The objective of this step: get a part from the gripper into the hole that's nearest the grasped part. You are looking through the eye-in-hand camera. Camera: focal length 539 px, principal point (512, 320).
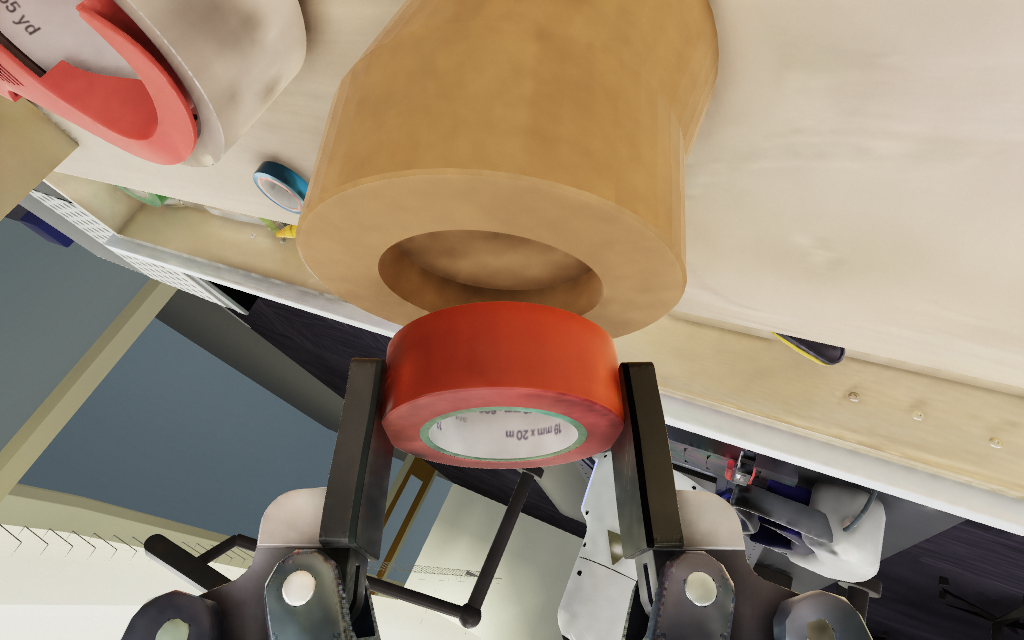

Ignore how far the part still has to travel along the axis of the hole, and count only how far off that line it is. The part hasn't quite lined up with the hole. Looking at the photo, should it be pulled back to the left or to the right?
It should be pulled back to the left.
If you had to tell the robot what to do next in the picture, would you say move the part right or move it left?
I'd say move it left.
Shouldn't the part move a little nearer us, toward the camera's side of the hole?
Yes
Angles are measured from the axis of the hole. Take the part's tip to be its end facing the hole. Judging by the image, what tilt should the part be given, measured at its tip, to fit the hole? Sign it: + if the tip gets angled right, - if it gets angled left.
6°
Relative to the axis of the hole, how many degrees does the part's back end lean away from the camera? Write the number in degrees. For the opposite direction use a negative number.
-10
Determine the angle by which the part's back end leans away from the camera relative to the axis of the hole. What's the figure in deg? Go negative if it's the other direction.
-10
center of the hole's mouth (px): (490, 287)
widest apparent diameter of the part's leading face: 229 px
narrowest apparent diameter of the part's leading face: 102 px
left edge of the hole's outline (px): (379, 274)
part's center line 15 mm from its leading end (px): (502, 420)
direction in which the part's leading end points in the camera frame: [-0.01, -0.86, 0.51]
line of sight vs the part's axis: 64 deg
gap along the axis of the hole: 17 mm
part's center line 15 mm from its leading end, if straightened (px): (495, 422)
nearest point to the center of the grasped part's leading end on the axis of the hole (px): (482, 353)
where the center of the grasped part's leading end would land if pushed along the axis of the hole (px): (509, 294)
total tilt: 11 deg
